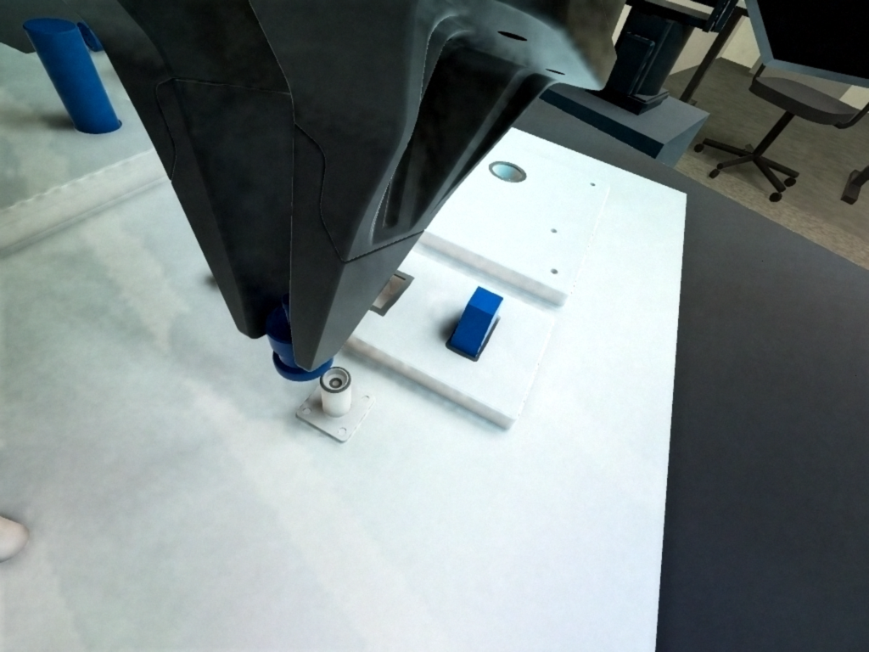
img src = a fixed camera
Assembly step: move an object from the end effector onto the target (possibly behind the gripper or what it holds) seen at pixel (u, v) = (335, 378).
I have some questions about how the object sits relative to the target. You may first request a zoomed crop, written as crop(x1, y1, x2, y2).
crop(250, 290, 400, 440)
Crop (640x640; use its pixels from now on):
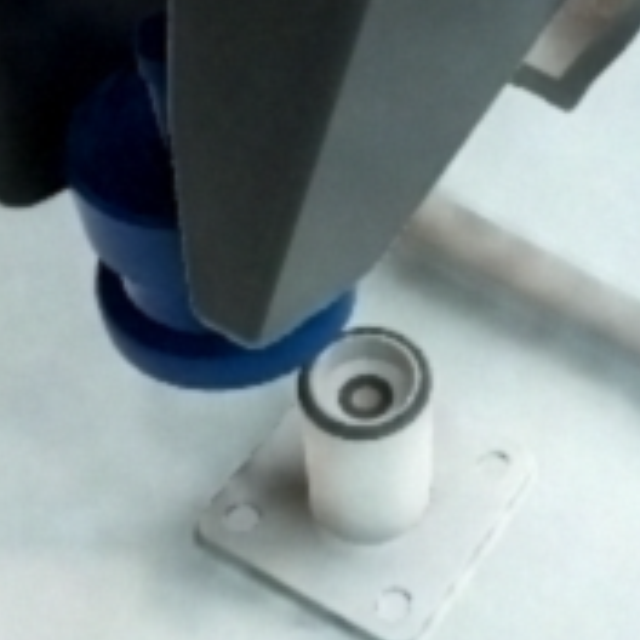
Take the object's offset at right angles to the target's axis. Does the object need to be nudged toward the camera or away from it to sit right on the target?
Toward it
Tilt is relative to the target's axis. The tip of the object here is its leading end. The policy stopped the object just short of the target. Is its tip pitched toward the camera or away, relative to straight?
Its tip is pitched toward the camera.
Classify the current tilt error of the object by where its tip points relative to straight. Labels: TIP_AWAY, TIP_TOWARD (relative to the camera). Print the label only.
TIP_TOWARD
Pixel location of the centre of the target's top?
(365, 378)
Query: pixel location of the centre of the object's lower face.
(233, 295)
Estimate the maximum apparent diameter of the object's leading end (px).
257
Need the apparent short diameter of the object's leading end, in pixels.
189
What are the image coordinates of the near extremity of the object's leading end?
(240, 396)
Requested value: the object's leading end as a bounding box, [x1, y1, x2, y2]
[103, 203, 359, 396]
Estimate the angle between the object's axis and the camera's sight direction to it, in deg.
38
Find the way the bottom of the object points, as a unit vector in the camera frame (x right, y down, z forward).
[-0.10, 0.67, 0.74]
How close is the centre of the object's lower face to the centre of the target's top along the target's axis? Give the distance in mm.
8 mm
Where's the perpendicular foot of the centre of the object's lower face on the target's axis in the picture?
(361, 309)
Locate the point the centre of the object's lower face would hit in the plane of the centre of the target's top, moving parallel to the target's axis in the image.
(244, 366)
